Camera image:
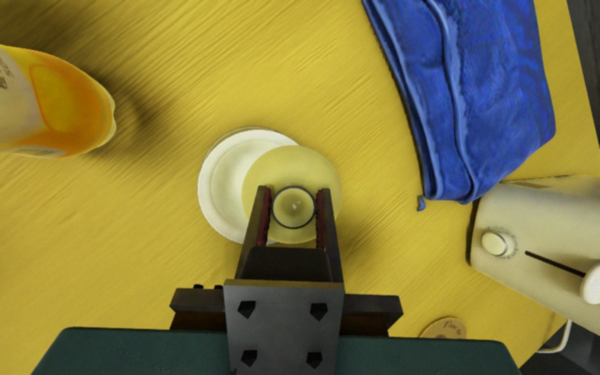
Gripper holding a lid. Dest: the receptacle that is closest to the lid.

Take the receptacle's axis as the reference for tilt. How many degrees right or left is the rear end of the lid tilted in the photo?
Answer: 12° left.
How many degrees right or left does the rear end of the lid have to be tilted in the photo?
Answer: 12° right.
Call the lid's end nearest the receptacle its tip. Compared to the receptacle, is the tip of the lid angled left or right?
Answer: Right.
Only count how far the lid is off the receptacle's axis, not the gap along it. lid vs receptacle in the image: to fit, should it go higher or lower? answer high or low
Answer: high
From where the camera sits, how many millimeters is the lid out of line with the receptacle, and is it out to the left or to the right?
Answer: 21.8 mm, to the right
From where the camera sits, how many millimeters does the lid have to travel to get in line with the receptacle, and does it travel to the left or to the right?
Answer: 21.8 mm, to the left
